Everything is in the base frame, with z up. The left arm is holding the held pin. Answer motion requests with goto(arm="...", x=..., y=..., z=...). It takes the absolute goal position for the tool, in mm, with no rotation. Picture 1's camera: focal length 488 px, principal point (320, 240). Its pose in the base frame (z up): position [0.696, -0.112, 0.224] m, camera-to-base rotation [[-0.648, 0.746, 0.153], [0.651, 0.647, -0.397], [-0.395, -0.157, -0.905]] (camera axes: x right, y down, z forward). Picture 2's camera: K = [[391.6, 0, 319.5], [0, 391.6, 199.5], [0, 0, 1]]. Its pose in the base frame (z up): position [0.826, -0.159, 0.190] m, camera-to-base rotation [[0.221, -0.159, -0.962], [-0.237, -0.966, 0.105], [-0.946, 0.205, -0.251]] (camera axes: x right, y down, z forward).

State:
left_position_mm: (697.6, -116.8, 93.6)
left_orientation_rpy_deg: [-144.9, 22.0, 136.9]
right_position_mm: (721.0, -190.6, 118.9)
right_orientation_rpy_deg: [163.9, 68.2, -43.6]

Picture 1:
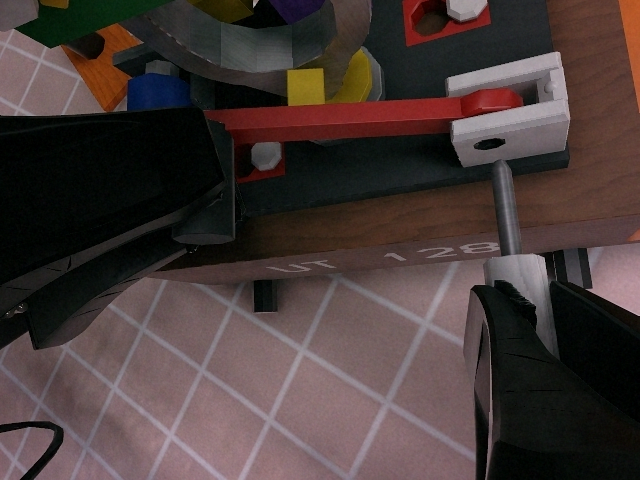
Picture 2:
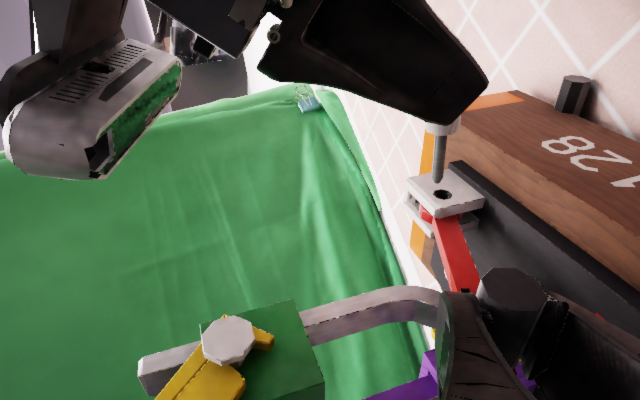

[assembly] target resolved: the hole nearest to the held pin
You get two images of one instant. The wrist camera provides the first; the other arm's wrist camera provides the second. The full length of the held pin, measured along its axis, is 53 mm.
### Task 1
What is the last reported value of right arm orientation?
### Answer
[163.9, 68.2, -43.6]
